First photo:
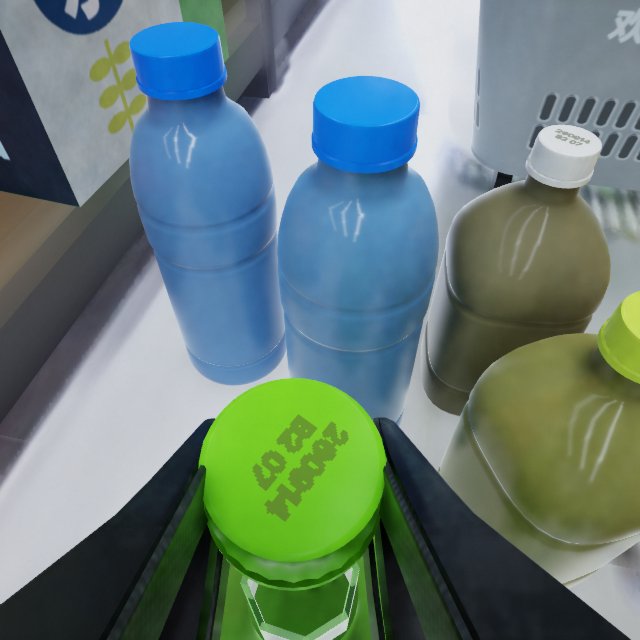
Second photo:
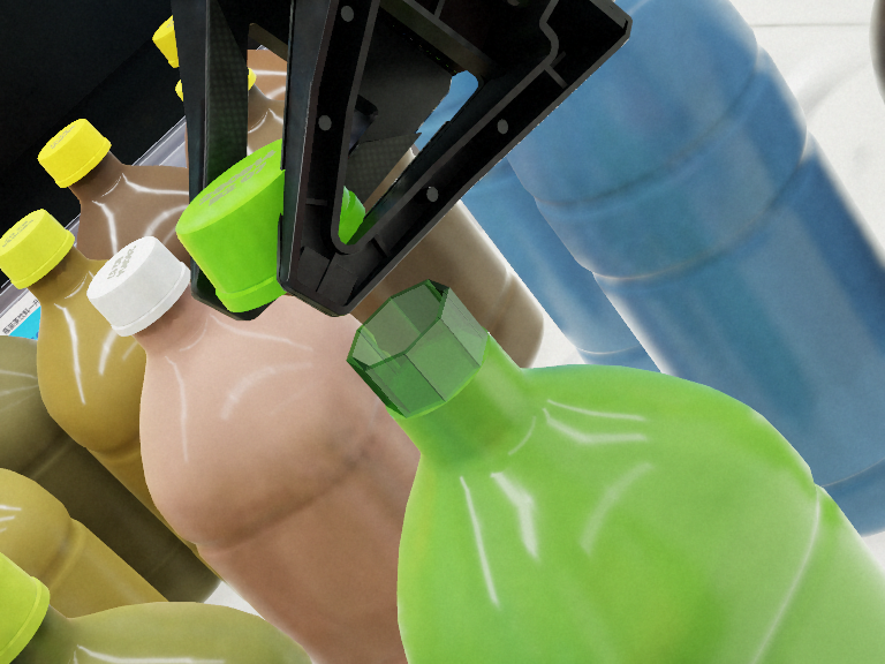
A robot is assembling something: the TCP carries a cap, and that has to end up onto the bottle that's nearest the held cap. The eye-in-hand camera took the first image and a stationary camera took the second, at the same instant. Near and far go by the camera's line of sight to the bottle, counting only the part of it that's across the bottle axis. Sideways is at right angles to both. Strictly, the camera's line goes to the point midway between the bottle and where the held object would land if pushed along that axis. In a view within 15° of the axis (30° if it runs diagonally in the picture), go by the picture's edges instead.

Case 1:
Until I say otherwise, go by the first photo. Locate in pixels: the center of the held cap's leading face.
(294, 493)
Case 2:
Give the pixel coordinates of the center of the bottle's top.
(300, 575)
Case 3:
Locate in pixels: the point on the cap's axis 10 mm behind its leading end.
(293, 475)
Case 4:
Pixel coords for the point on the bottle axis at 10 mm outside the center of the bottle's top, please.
(298, 561)
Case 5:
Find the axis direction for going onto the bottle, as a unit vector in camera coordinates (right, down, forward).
[0.01, 0.65, 0.76]
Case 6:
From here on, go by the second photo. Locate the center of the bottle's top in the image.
(397, 324)
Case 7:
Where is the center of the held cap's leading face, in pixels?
(294, 256)
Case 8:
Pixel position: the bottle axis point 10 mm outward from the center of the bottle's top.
(367, 289)
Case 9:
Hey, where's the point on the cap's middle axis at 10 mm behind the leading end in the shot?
(264, 215)
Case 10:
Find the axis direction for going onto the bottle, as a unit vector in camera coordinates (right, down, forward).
[0.57, 0.69, 0.45]
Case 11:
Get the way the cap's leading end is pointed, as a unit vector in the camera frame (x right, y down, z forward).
[0.54, 0.75, 0.38]
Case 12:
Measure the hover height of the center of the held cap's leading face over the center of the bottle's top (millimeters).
26.6
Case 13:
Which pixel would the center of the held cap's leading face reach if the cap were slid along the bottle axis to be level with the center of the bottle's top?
(377, 351)
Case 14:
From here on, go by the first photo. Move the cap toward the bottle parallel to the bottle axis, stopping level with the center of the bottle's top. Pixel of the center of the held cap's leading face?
(299, 539)
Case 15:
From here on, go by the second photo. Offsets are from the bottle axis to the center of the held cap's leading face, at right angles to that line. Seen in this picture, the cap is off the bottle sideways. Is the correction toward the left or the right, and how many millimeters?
Toward the right, 6.6 mm
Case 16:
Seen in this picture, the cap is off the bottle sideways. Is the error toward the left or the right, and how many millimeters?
Toward the left, 6.6 mm
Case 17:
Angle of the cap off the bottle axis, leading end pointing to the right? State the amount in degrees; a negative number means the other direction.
-4
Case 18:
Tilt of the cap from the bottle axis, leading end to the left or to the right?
left
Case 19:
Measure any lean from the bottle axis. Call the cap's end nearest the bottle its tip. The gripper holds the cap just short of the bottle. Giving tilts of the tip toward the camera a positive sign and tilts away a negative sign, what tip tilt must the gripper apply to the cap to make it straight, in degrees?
-4°
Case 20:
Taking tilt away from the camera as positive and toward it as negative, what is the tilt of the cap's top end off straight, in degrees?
+4°
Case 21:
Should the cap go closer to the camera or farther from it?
Farther
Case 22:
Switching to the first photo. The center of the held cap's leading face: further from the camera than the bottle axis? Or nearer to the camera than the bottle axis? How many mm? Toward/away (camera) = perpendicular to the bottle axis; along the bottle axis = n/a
7.5 mm further
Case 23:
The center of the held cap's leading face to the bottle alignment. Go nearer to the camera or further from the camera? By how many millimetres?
7.5 mm nearer
